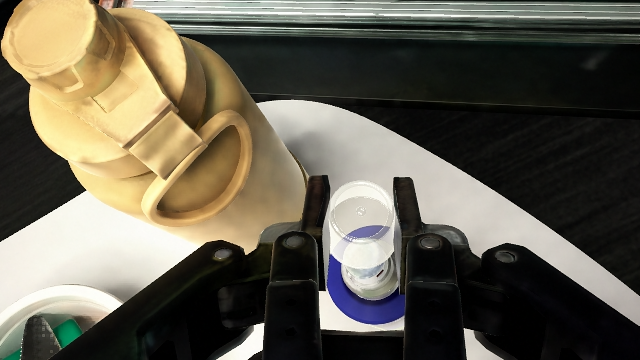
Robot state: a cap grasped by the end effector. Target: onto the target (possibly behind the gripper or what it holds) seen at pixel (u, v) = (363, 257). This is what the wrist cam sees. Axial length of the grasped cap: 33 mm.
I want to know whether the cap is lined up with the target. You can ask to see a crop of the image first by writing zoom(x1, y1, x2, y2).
zoom(300, 170, 420, 290)
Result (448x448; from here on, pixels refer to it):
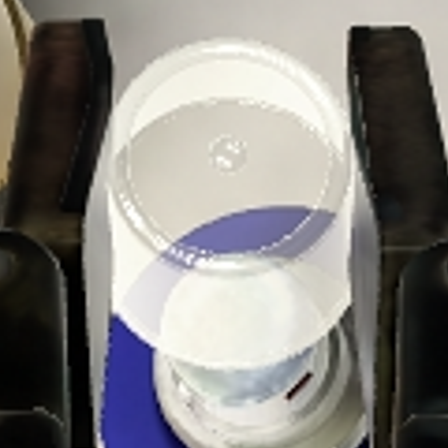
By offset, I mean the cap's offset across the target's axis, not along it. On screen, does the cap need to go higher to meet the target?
No
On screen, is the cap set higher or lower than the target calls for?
higher
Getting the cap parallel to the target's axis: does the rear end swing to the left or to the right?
left
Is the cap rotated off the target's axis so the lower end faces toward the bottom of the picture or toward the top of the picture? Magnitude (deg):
0 deg
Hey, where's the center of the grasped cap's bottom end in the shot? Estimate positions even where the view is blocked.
[229, 231]
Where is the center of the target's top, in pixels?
[237, 328]
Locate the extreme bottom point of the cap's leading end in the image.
[232, 370]
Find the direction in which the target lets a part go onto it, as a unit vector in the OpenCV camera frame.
[0.18, 0.29, 0.94]
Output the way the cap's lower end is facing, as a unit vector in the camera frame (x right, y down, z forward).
[0.08, 0.29, 0.96]
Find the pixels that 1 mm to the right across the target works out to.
8.9
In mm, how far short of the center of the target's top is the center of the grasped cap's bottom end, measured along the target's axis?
Hard to tell from nearly end-on: probably 21 to 45 mm. A look from the side would help.
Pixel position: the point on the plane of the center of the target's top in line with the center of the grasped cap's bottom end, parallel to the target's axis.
[257, 282]
